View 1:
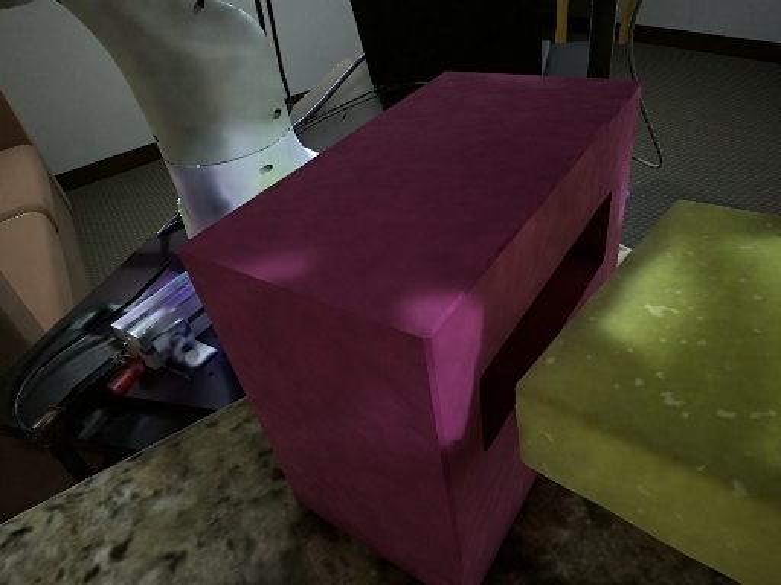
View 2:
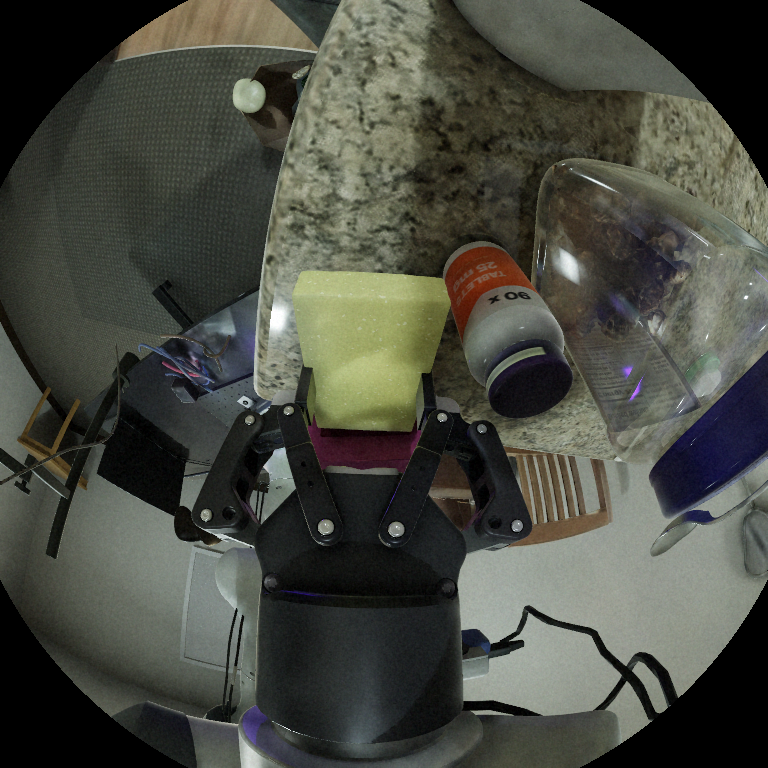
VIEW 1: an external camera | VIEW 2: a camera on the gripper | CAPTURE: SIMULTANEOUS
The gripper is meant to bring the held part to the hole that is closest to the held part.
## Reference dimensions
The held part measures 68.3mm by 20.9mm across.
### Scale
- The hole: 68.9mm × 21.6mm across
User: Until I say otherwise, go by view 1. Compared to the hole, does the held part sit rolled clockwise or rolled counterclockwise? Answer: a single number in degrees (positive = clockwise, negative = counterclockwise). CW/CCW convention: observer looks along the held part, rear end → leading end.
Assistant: 0
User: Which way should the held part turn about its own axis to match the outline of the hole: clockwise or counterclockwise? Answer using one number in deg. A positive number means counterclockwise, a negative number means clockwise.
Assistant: 0
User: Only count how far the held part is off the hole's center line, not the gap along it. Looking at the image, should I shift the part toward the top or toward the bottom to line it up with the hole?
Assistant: Shift it toward the bottom of the image.
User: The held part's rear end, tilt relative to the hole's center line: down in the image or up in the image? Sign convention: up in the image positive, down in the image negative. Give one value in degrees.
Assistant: -3
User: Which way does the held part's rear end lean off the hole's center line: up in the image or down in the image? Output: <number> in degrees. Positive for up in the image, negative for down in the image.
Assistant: -3
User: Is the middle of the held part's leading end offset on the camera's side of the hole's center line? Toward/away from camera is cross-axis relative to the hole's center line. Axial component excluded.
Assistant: yes
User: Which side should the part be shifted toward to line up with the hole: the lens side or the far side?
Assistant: the far side
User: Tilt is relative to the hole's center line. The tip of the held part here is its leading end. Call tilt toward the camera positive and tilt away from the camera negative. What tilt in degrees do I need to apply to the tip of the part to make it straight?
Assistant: +8°
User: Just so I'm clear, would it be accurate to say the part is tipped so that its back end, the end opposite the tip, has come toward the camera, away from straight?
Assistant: Yes
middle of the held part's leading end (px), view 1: [603, 314]
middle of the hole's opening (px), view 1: [556, 305]
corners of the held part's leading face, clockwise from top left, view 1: [674, 195], [664, 270], [515, 462], [508, 383]
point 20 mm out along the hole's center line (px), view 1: [655, 333]
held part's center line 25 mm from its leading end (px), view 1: [743, 359]
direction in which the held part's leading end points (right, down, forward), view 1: [-0.72, -0.29, 0.63]
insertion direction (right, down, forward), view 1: [-0.81, -0.26, 0.52]
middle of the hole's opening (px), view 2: [365, 424]
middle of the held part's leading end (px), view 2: [364, 418]
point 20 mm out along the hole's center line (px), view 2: [362, 408]
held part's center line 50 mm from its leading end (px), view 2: [366, 375]
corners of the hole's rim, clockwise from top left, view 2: [323, 413], [410, 410], [412, 434], [319, 437]
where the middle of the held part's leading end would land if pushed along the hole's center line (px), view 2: [366, 426]
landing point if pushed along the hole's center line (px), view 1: [555, 301]
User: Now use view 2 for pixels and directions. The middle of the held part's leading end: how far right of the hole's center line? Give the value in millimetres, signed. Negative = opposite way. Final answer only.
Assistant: 0
